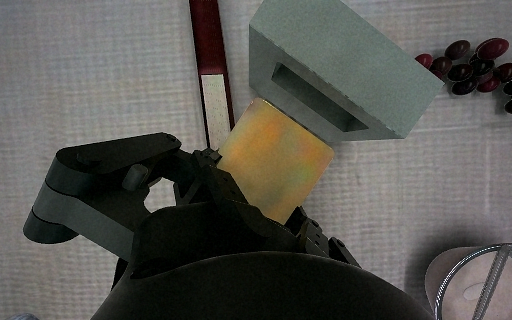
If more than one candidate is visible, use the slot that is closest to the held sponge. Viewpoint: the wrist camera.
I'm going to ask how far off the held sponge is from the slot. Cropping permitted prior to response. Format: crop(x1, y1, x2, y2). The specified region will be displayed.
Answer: crop(240, 10, 440, 210)
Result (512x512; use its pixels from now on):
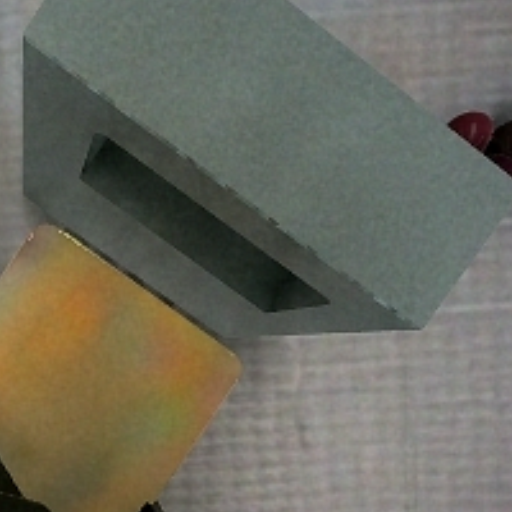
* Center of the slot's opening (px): (193, 234)
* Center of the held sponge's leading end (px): (136, 296)
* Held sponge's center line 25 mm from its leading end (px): (91, 362)
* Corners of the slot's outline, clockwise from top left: (95, 128), (334, 303), (265, 313), (79, 178)
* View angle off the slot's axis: 68°
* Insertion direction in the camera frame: [0.56, -0.83, -0.04]
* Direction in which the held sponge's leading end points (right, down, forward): [0.56, -0.83, -0.03]
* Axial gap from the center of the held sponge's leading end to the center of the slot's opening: 0.0233 m
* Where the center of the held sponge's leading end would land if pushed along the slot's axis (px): (179, 233)
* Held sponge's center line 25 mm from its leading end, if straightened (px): (90, 362)
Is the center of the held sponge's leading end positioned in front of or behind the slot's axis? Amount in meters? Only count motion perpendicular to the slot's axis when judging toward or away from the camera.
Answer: 0.0049 m behind
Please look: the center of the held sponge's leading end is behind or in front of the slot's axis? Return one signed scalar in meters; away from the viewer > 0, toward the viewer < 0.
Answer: +0.0049
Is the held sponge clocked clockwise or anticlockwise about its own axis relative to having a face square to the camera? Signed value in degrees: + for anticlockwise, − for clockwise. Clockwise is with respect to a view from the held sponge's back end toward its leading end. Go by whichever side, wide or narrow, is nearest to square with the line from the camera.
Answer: -10
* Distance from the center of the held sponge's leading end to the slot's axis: 0.0063 m
